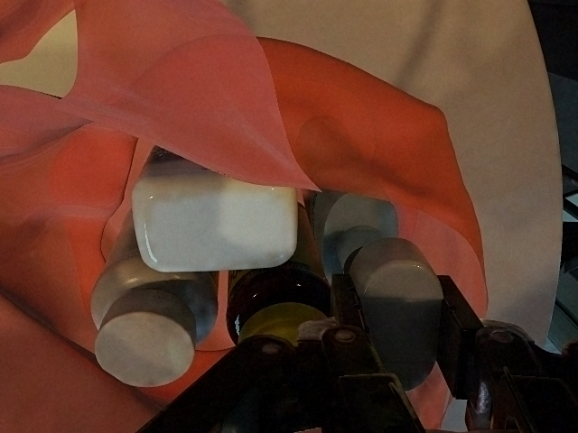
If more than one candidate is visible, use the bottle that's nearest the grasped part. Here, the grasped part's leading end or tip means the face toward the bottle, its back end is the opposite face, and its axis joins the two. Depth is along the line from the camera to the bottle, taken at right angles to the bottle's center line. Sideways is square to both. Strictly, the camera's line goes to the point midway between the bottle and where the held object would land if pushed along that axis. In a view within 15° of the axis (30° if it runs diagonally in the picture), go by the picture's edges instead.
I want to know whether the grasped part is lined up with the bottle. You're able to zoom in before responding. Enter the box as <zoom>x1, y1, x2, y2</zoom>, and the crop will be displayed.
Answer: <zoom>310, 240, 490, 420</zoom>
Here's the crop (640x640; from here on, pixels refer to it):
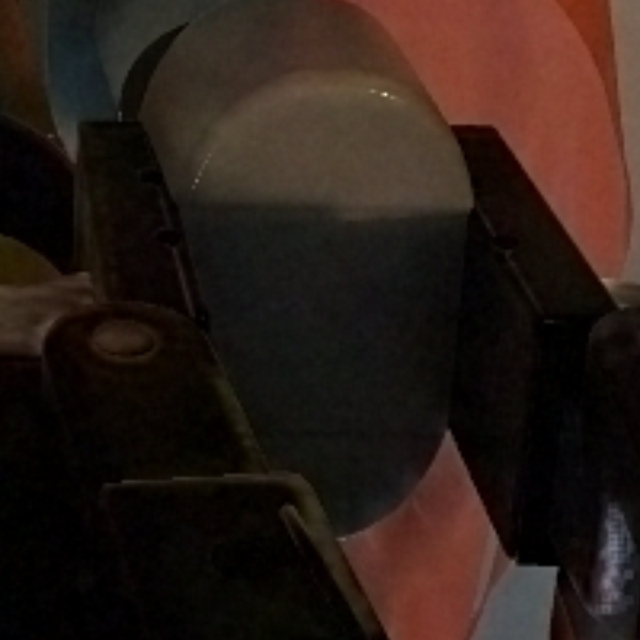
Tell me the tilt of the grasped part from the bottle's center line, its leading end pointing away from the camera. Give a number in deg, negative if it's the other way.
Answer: 11.3
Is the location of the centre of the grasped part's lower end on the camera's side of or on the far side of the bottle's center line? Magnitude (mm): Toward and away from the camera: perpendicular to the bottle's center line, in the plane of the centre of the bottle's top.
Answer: Far side, 10.5 mm
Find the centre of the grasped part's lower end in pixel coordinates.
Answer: [270, 213]
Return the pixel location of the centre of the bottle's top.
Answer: [211, 97]
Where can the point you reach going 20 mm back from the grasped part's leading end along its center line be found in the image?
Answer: [312, 319]
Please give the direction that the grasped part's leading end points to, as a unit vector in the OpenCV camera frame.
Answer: [0.01, -0.29, 0.96]
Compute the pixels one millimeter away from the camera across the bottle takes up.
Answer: 8.5
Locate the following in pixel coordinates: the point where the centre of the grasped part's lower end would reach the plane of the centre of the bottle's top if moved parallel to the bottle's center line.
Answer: [254, 174]
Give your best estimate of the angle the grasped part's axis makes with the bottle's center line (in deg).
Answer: 11.4°
